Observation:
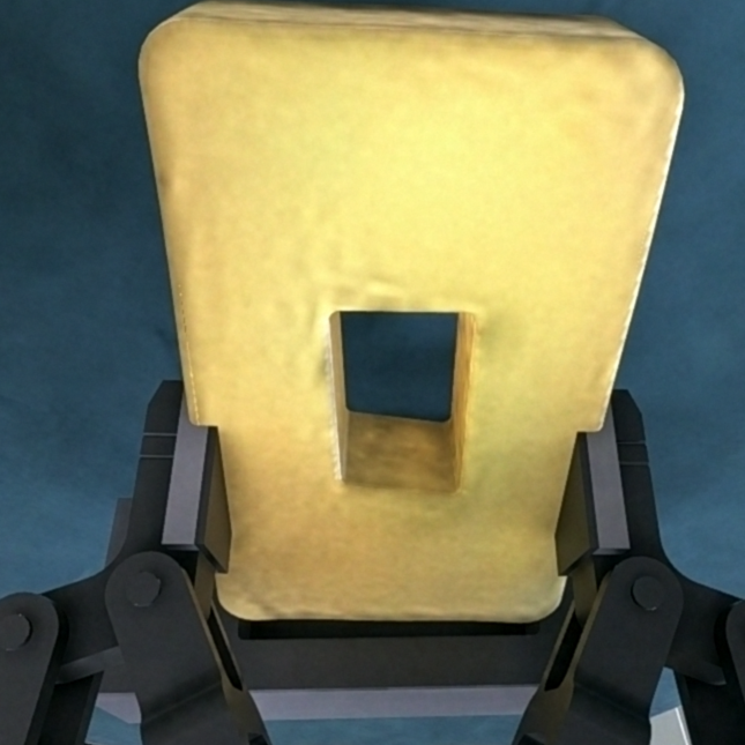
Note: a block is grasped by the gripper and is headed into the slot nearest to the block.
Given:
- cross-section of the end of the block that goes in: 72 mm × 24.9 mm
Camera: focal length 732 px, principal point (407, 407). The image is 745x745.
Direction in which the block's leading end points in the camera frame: [-0.04, 0.82, 0.57]
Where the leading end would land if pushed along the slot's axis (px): (389, 601)
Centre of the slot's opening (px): (389, 584)
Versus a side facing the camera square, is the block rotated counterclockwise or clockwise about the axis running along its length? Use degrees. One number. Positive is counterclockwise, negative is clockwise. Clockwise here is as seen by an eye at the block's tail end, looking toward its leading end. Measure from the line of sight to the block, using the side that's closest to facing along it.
2
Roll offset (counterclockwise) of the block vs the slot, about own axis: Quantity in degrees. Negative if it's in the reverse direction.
-1
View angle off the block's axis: 42°
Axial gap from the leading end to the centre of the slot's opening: 16.4 mm
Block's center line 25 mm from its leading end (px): (394, 498)
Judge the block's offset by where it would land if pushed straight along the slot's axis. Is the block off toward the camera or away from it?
toward
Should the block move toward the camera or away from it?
away
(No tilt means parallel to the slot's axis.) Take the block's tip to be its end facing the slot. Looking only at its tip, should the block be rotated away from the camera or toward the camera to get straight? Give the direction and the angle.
Away from the camera, 23°
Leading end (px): (390, 580)
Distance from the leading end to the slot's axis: 4.4 mm
